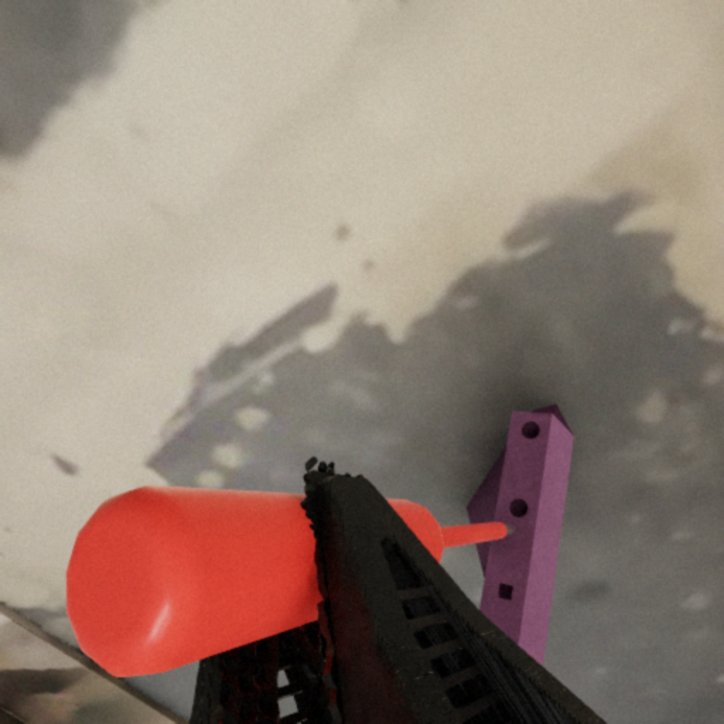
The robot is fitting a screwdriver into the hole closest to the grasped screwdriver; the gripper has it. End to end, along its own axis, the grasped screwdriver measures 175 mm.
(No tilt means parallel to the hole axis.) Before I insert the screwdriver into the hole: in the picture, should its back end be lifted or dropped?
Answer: Lifted
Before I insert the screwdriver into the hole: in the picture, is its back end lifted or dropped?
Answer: Dropped
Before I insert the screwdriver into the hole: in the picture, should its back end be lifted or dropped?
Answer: Lifted
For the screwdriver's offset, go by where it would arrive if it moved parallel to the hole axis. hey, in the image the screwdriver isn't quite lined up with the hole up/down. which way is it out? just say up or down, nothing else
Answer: down
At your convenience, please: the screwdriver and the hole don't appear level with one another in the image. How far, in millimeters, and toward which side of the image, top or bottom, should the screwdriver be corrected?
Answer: Toward the top, 8 mm
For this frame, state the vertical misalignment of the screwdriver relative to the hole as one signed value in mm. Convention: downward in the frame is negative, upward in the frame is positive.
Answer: -8 mm
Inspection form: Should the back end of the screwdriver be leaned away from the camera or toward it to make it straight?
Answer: The back end should be leaned 5° away from the camera.
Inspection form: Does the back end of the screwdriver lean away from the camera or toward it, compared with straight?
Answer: The back end leans 5° toward the camera.
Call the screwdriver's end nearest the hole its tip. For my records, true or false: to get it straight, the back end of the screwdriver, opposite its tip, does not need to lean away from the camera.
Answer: False
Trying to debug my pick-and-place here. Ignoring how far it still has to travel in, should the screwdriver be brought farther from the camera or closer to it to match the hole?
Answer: Farther
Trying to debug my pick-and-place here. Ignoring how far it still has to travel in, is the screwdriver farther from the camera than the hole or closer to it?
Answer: Closer
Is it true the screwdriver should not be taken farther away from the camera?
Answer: No
